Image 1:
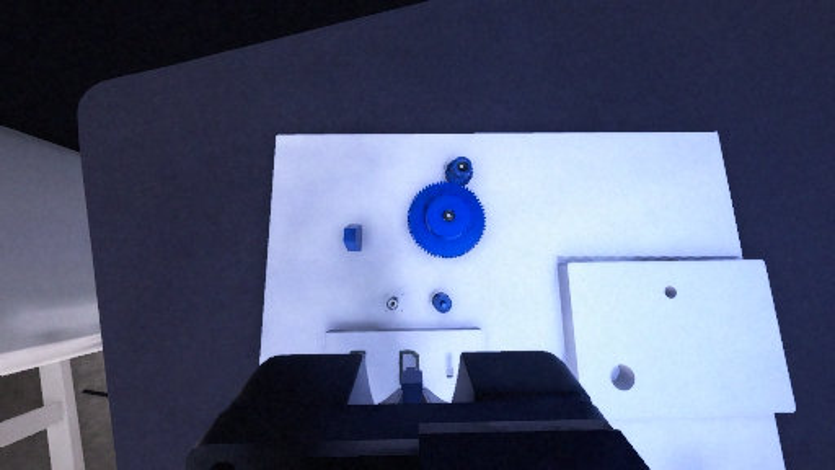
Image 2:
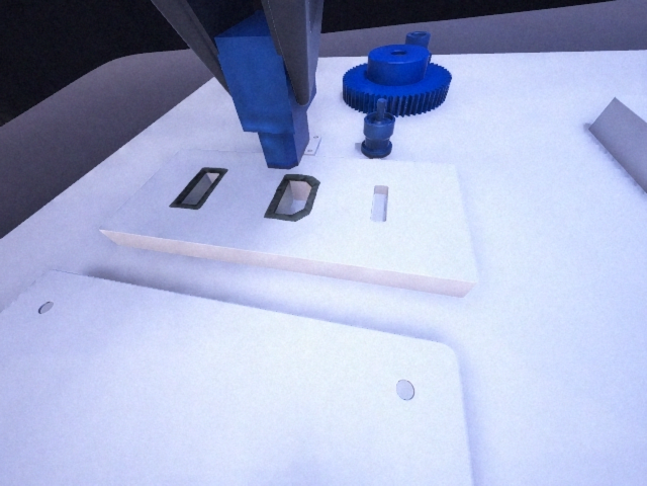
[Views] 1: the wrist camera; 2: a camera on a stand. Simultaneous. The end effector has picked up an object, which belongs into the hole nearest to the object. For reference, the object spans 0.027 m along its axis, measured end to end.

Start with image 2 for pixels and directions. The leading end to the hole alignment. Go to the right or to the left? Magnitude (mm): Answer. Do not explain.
2 mm left
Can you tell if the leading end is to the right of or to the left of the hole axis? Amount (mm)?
2 mm right
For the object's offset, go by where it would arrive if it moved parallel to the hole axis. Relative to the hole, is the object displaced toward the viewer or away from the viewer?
Toward the viewer
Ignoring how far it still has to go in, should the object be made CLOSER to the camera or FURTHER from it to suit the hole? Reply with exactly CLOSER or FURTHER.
FURTHER
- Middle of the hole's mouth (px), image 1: (409, 367)
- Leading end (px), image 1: (412, 380)
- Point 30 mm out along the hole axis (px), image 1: (408, 387)
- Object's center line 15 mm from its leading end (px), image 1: (412, 392)
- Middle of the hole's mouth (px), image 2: (294, 195)
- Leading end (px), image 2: (291, 150)
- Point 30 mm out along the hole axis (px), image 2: (274, 101)
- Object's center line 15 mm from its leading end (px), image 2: (279, 90)
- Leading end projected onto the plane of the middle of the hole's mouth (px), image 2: (300, 199)
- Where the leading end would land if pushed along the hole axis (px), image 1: (412, 369)
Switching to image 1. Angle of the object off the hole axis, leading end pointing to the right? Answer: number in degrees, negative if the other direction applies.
-1
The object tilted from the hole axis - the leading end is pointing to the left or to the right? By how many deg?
1° left
